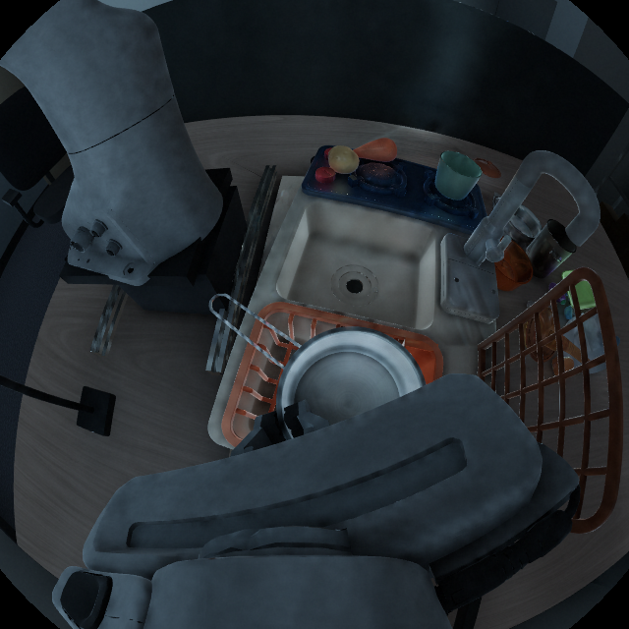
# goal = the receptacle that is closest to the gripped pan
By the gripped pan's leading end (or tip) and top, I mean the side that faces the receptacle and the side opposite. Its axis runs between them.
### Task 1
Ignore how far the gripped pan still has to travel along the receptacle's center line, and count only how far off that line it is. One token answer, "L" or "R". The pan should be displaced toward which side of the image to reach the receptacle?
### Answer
L
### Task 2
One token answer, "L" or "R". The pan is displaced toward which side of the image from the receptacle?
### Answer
R
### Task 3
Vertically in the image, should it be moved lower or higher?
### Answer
Higher
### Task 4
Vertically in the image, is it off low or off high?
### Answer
Low
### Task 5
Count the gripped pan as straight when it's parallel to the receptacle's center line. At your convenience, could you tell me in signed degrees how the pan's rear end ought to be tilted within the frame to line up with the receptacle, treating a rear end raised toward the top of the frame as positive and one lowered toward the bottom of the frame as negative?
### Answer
+3°
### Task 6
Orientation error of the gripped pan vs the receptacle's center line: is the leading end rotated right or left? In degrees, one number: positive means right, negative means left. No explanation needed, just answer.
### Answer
-2
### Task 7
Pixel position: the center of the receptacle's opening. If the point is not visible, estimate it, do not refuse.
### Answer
(340, 391)
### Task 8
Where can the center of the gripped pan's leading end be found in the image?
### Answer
(348, 403)
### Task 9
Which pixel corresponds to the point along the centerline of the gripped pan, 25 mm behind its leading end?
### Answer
(354, 401)
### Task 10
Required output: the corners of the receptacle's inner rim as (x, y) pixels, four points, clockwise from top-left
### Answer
(268, 305), (438, 344), (419, 478), (226, 435)
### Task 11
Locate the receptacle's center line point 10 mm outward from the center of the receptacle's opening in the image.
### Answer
(342, 388)
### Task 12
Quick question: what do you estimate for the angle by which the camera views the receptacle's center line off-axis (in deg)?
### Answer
11°
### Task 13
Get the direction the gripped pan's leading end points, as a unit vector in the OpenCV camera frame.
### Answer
[-0.04, 0.37, 0.93]
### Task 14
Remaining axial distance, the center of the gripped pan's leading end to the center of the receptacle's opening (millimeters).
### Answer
Unclear when looking along the axis: probably 1 to 24 mm. A side view would settle it.
